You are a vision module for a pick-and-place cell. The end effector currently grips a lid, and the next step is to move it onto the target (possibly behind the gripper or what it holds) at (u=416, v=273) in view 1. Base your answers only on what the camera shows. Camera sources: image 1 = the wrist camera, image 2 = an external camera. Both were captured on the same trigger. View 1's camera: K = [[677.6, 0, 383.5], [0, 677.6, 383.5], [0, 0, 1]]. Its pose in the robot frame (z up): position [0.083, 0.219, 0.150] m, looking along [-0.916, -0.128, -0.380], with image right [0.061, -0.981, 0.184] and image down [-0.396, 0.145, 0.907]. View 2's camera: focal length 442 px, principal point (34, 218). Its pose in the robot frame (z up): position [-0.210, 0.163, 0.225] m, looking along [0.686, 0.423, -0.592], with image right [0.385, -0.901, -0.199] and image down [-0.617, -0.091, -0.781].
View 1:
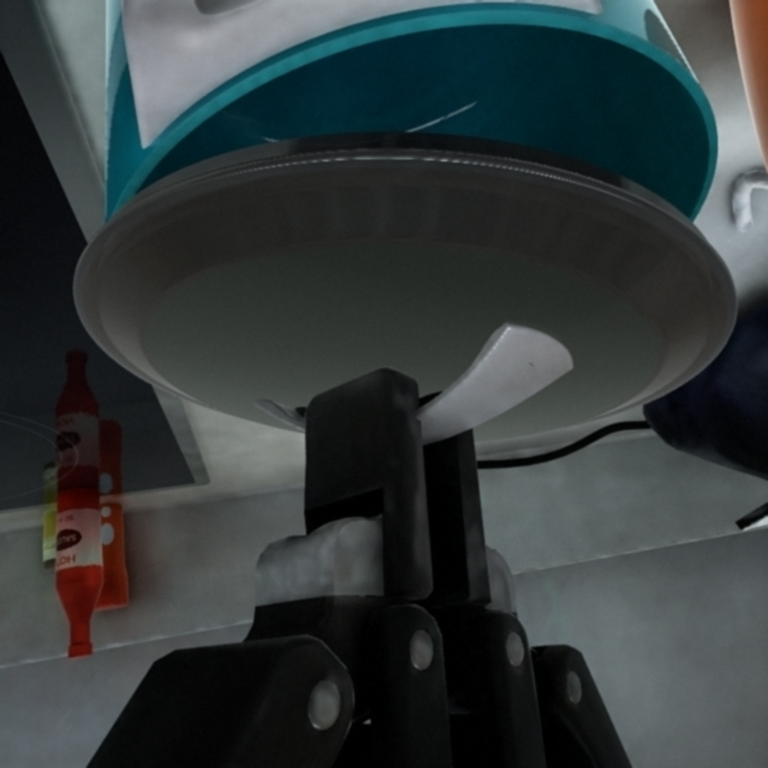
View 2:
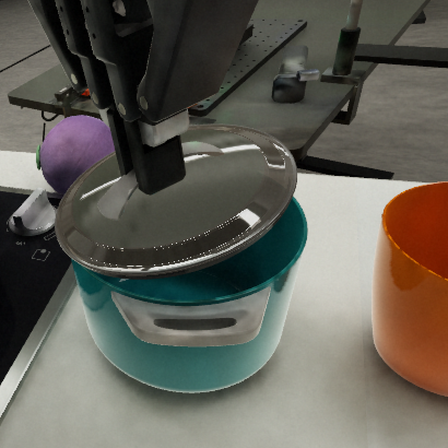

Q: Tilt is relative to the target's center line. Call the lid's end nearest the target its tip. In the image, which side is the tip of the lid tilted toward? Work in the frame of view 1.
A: Right
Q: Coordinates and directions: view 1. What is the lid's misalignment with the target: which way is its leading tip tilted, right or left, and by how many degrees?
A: Right, 13 degrees
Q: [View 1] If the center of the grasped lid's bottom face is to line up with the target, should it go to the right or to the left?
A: Right
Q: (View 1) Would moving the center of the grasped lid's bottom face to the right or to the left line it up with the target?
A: Right
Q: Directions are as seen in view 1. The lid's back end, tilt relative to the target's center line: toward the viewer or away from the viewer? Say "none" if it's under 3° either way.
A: none
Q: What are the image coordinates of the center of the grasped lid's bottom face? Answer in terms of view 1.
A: (400, 335)
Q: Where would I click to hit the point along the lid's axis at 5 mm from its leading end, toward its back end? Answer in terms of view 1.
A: (399, 359)
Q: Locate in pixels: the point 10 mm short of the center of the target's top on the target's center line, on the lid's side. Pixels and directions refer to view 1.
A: (427, 318)
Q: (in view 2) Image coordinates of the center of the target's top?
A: (176, 216)
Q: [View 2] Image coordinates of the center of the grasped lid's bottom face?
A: (164, 195)
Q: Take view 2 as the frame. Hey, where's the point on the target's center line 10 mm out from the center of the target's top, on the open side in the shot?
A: (176, 199)
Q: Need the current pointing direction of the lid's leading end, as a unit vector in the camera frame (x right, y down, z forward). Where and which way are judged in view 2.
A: [0.41, 0.75, 0.52]
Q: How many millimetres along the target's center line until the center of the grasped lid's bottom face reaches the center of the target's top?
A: 12 mm
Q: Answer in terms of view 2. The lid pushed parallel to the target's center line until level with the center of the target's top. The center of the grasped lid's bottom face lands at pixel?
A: (165, 215)
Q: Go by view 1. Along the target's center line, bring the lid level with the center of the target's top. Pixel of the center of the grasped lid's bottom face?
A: (388, 279)
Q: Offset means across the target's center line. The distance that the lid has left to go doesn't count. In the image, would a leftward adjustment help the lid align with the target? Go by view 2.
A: No
